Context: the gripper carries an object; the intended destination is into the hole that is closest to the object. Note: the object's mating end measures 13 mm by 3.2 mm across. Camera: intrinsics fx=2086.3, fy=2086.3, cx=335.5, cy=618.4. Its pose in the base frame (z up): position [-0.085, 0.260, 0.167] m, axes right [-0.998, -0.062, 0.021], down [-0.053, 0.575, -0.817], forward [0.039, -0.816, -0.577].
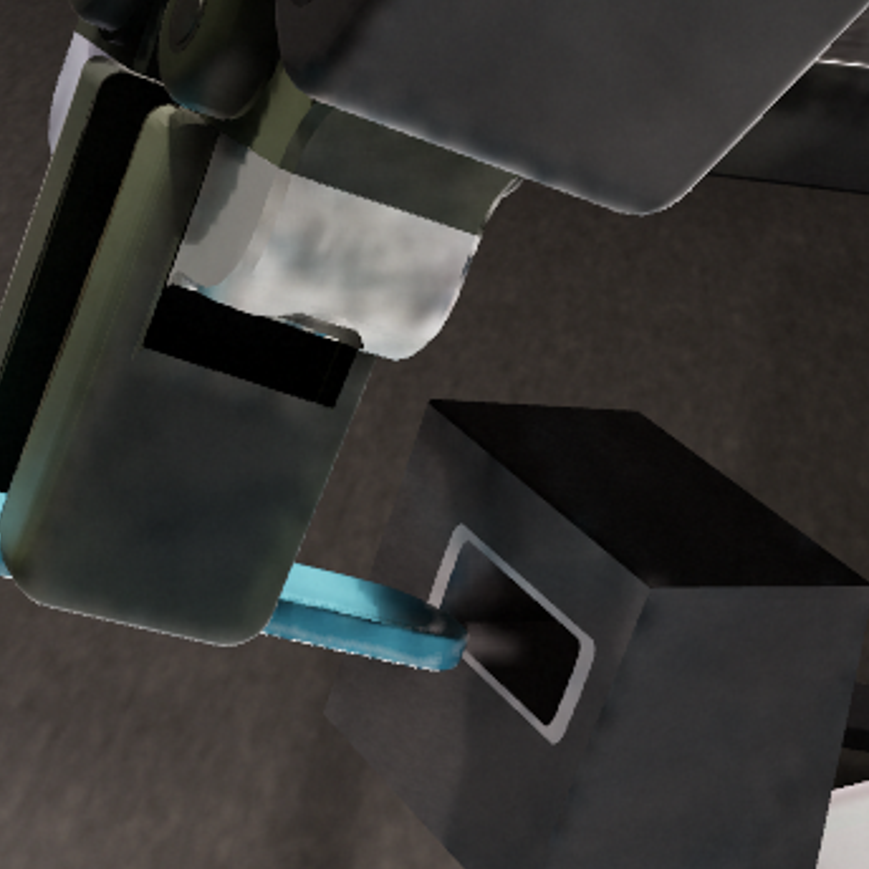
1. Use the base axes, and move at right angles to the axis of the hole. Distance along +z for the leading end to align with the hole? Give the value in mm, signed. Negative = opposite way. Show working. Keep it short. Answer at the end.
Move down in the image ≈ -0.5 mm, along [-0.08, 0.58, -0.81]
Move farther from the camera ≈ -1.6 mm, along [0.60, -0.62, -0.50]
z: -0.5 × -0.81 + -1.6 × -0.5 = 1.2 mm
Answer: 1.2
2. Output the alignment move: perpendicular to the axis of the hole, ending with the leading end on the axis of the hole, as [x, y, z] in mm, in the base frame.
[-0.9, 0.7, 1.2]
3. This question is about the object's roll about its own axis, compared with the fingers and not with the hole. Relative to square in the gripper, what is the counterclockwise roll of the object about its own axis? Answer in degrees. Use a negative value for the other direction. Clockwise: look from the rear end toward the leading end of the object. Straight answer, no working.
2
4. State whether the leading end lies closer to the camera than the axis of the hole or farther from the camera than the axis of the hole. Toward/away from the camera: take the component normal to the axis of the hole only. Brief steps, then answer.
Leading end at x=455, y=637, hole at x=506, y=631
Gap along the axis ≈ 4.5 mm
Pushed straight in, it lands at x=494, y=636
Its miss has a component of 11.2 px farther from the camera
Scale that way ≈ 7.15 px/mm
Offset = 11.2 / 7.15 = 1.6 mm
Answer: Farther
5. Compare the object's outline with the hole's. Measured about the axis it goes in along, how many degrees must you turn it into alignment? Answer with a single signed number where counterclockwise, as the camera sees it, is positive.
-7 degrees
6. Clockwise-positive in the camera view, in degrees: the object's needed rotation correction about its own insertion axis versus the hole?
7°
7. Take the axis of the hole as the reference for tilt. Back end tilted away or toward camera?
away
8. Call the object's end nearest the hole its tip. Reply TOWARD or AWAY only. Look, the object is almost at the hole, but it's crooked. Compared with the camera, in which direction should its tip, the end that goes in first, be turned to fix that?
AWAY
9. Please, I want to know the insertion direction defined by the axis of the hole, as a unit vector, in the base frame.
[-0.79, -0.53, -0.30]
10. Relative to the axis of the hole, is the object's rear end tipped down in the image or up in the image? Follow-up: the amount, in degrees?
Up, 12°
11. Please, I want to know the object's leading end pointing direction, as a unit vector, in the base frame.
[-0.83, -0.35, -0.43]
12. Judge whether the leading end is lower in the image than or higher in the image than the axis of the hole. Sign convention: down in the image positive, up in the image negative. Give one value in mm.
0.5
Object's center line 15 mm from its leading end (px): x=310, y=604
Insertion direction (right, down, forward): [0.82, -0.01, 0.57]
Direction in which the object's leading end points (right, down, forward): [0.85, 0.19, 0.50]
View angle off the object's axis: 57°
